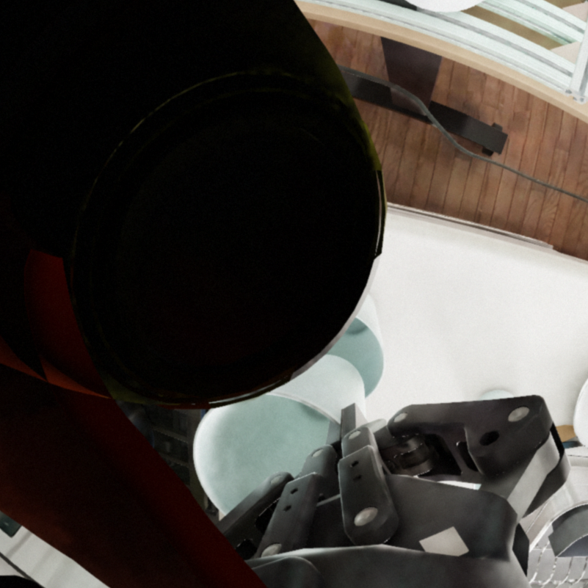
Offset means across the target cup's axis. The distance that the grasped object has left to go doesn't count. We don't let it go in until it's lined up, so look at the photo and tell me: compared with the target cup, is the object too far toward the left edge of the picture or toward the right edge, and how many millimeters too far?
Toward the right edge, 8.4 mm
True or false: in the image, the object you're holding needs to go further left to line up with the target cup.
True
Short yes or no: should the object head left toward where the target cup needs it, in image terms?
Yes
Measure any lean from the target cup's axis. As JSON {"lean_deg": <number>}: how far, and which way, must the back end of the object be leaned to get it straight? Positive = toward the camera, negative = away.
{"lean_deg": -9}
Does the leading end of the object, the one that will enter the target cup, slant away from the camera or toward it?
away
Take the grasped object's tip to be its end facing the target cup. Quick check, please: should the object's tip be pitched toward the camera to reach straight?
Yes
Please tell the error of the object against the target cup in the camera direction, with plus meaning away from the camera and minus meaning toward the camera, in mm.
+18.3 mm
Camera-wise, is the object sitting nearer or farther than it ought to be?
farther
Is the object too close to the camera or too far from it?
Too far
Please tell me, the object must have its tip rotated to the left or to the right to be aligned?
To the left.
